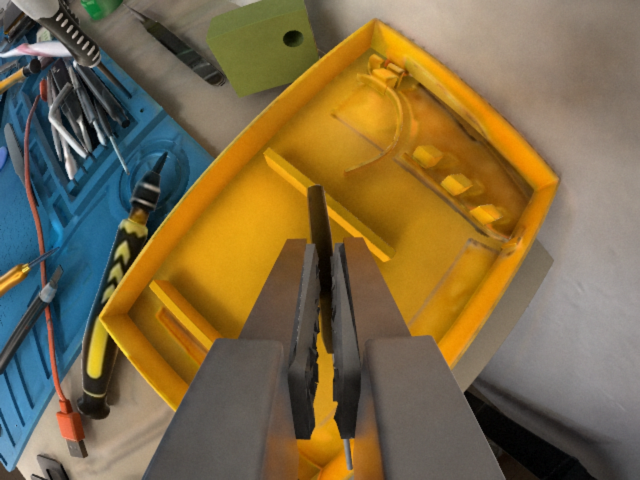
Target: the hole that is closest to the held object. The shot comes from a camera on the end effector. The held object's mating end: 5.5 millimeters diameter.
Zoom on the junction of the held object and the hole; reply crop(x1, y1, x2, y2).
crop(60, 0, 440, 380)
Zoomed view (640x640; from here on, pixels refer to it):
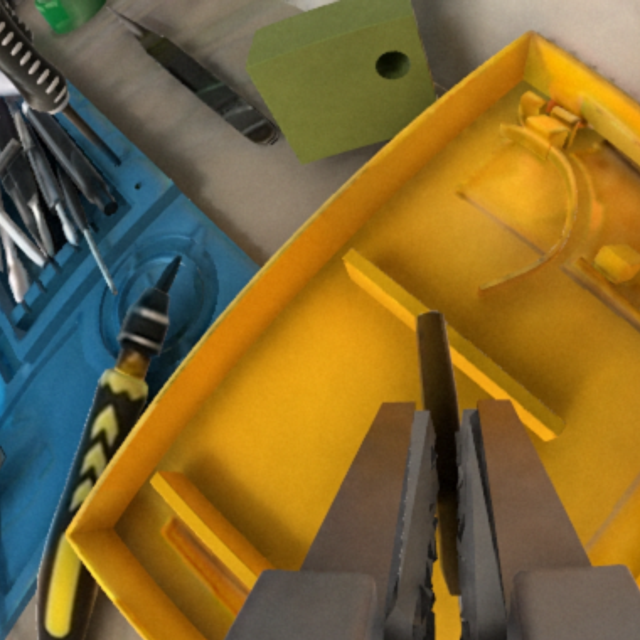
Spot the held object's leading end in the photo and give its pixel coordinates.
(429, 315)
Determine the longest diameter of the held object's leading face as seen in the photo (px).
30
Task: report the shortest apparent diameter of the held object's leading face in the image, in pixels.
10
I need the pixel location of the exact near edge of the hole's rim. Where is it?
(391, 51)
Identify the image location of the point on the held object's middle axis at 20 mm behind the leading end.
(445, 442)
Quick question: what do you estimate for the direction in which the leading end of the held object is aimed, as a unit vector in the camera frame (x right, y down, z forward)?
[-0.12, -0.98, 0.17]
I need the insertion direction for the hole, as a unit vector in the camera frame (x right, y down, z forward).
[-0.13, -0.93, 0.36]
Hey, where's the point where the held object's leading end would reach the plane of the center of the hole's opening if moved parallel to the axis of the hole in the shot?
(394, 71)
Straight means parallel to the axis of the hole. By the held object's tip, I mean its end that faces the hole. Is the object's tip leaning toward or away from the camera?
It's leaning toward the camera.
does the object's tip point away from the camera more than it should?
no
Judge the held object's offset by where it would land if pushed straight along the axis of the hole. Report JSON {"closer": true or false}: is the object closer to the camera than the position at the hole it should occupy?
{"closer": false}
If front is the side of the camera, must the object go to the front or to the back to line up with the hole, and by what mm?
To the front, 2 mm.
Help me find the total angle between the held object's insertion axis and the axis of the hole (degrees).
11
